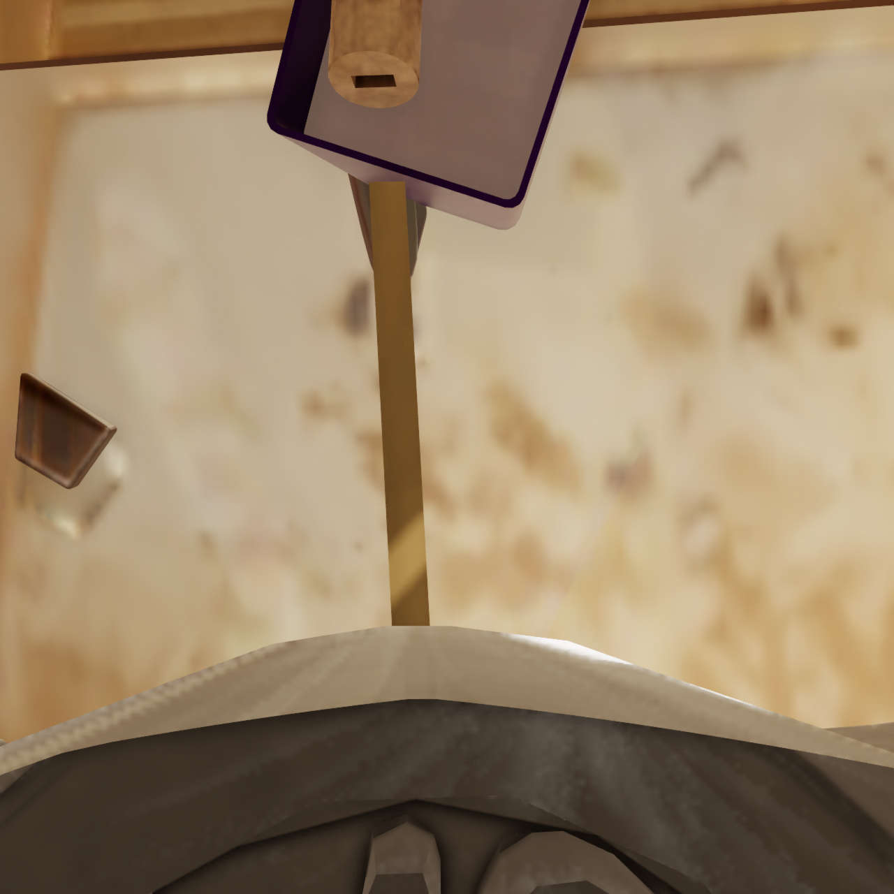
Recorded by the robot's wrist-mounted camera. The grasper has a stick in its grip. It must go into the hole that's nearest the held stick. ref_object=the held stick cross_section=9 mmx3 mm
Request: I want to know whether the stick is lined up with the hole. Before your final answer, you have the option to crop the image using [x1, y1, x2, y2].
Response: [180, 0, 540, 360]
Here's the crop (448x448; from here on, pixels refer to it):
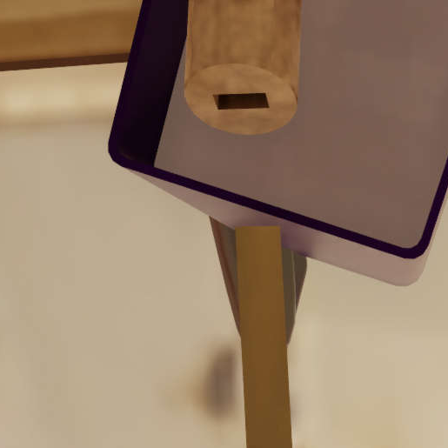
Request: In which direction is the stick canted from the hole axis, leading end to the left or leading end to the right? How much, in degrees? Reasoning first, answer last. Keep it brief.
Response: Leading end at [257, 229]
30 mm back along its center line: [265, 374]
If it were straight, that would be at [251, 373]
The difference has a component of 13.9 px to the right
At about 5.03 px/mm, that's 13.9 / 5.03 = 2.8 mm
Its rear end leans asin(2.8 / 30) = 5° that way, so its leading end points to the left
Answer: Left, 5 deg
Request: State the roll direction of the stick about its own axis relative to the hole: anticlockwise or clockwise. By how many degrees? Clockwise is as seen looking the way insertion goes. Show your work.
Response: Across its leading end, its midline runs from [235, 230] to [279, 229]
Matched to the hole, that would run from [235, 231] to [279, 227]
So it's rolled about 10° clockwise
Answer: Clockwise, 10 deg
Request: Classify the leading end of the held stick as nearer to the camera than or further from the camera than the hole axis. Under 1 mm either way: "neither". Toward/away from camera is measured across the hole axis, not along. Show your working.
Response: Leading end at [257, 229], hole at [241, 101]
Gap along the axis ≈ 25.9 mm
Pushed straight in, it lands at [262, 109]
Its miss has a component of 5.9 px further from the camera
Scale that way ≈ 3.06 px/mm
Offset = 5.9 / 3.06 = 1.9 mm
Answer: Further
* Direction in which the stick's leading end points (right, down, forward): [-0.06, -0.99, 0.08]
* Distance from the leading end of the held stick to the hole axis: 4.8 mm
